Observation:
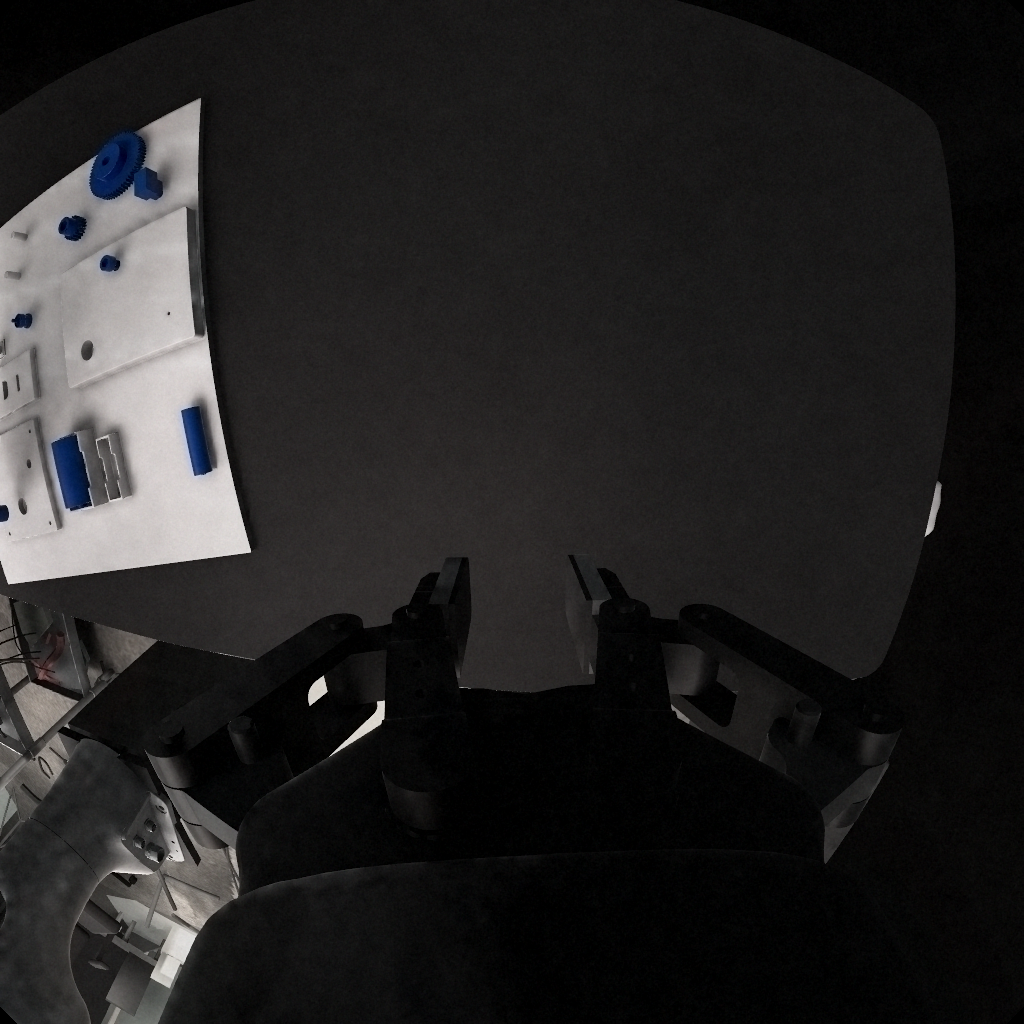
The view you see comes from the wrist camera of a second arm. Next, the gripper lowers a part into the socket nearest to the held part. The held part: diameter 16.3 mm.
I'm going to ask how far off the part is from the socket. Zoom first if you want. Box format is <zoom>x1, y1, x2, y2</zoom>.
<zoom>0, 460, 100, 560</zoom>
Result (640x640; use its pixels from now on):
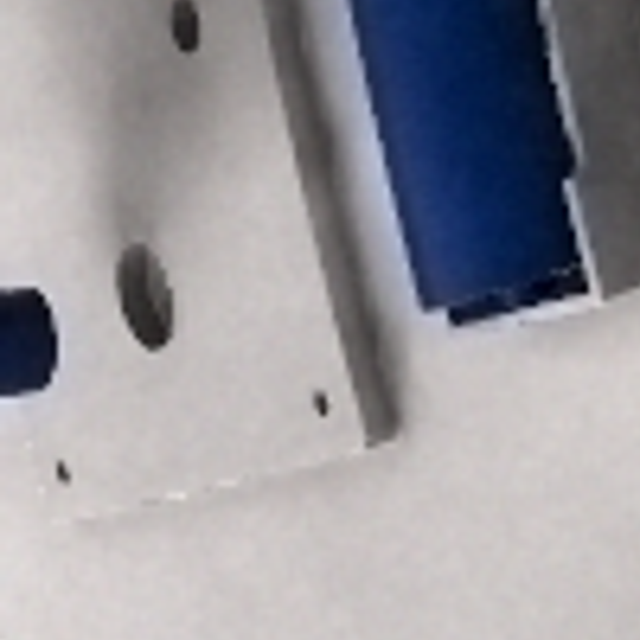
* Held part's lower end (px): (36, 339)
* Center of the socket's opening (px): (143, 296)
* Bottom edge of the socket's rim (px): (158, 349)
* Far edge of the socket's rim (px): (120, 305)
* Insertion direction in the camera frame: [-0.02, -0.26, 0.96]
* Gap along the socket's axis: 18 mm
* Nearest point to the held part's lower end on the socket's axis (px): (65, 326)
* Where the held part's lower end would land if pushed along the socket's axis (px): (113, 309)
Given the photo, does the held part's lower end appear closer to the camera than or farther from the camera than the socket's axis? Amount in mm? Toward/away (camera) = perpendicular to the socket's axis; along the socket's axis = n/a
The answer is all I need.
Farther, 11 mm
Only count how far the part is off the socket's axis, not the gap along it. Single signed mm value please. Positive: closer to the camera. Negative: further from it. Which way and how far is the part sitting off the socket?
-11
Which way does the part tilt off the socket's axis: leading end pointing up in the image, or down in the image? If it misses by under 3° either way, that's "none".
Down
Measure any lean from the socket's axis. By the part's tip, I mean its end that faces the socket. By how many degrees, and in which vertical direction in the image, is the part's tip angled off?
9° down
